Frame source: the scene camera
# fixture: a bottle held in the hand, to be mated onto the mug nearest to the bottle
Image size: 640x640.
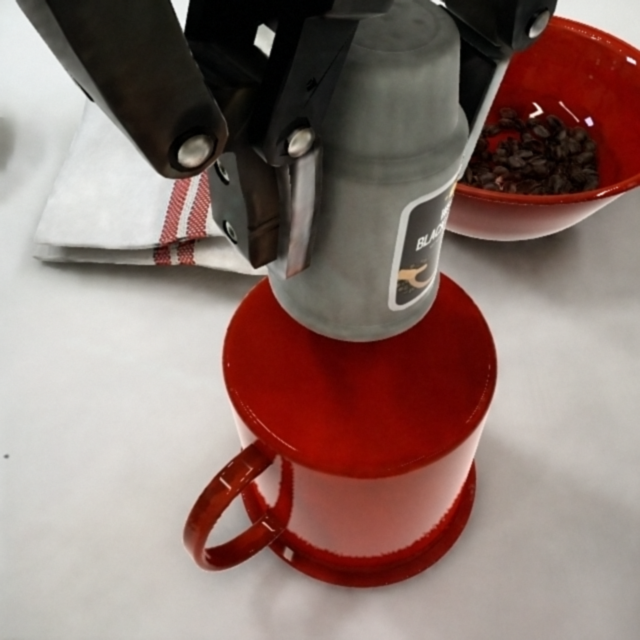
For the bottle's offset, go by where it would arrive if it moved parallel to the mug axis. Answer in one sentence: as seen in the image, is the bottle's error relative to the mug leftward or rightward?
Its error is leftward.
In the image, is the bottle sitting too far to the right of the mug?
No
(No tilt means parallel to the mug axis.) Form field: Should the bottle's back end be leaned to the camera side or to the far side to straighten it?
The back end should be leaned 3° to the far side.
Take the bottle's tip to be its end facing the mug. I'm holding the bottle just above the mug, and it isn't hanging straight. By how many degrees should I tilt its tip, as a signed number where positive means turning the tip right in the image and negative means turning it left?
3°
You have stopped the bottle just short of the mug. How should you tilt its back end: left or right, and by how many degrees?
Left, 3°
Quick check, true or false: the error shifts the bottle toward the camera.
False
